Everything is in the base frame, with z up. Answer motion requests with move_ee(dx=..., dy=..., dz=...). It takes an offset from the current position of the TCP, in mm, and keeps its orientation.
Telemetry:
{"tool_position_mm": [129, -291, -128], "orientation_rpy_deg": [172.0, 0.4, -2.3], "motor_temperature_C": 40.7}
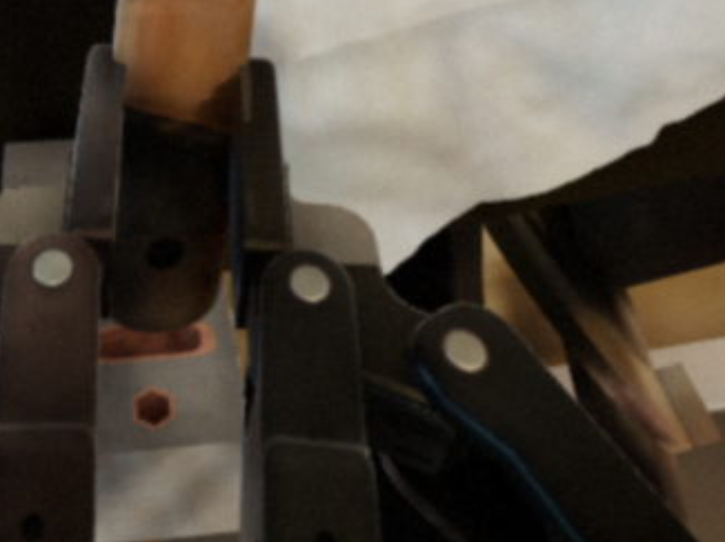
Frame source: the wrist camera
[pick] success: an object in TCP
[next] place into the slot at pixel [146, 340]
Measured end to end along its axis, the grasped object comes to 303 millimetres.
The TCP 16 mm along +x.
move_ee(dx=16, dy=0, dz=0)
